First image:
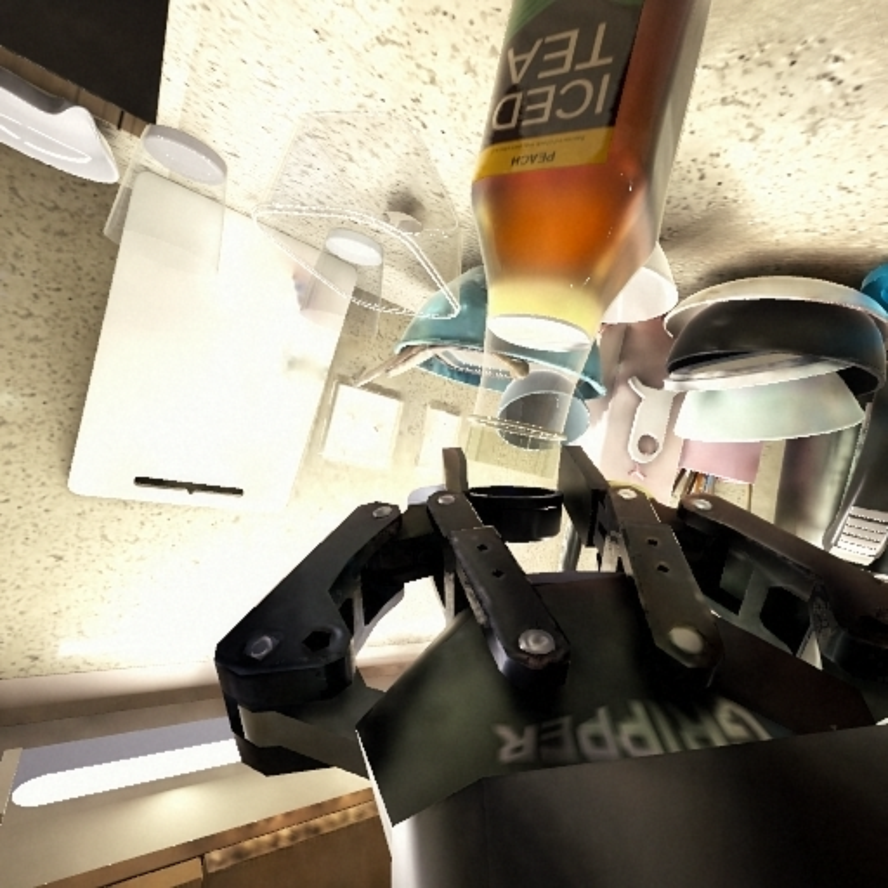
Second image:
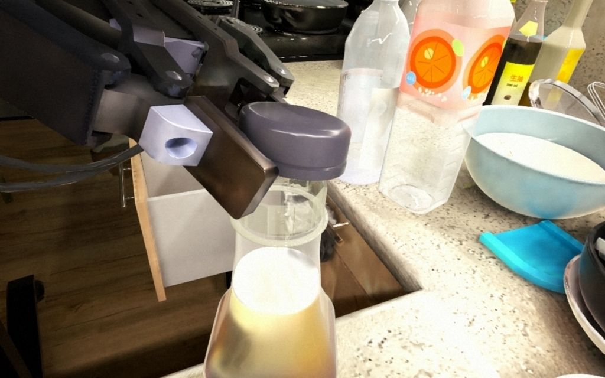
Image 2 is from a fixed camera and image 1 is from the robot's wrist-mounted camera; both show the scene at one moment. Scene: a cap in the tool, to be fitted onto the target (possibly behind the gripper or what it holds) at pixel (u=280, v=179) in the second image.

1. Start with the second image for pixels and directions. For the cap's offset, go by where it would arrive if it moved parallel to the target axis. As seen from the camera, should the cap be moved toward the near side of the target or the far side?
near
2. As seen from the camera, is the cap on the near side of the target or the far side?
far
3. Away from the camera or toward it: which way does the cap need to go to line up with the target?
toward
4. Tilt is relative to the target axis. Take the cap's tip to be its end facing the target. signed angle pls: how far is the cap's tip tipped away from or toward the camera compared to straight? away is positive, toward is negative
-10.3°
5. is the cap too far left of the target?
no
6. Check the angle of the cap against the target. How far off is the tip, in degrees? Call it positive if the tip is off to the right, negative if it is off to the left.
-7.2°
